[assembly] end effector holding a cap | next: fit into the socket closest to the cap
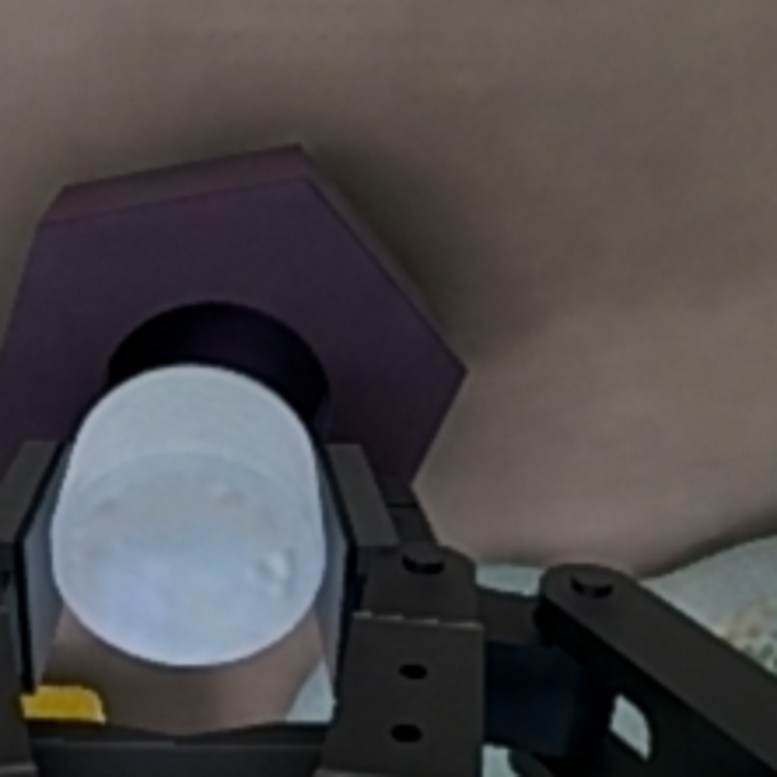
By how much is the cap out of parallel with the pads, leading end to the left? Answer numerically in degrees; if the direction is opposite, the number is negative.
-2
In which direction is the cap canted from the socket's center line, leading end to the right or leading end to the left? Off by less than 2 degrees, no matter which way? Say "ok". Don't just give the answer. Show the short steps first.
Leading end at (193, 472)
20 mm back along its center line: (187, 546)
If it were straight, that would be at (186, 544)
The difference has a component of 0.9 px to the right
At about 7.27 px/mm, that's 0.9 / 7.27 = 0.1 mm
Its tail end leans asin(0.1 / 20) = 0° that way
So: ok
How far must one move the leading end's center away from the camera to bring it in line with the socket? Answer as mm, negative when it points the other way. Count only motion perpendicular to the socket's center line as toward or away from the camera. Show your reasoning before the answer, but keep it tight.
Leading end at (193, 472), socket at (214, 413)
Gap along the axis ≈ 12.1 mm
Pushed straight in, it lands at (197, 436)
Its miss has a component of 24.3 px further from the camera
Scale that way ≈ 5.44 px/mm
Offset = 24.3 / 5.44 = 4.5 mm
So: -4.5
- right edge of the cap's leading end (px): (315, 482)
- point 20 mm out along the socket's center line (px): (210, 474)
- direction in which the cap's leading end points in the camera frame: [0.05, -0.43, 0.90]
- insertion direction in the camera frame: [0.05, -0.41, 0.91]
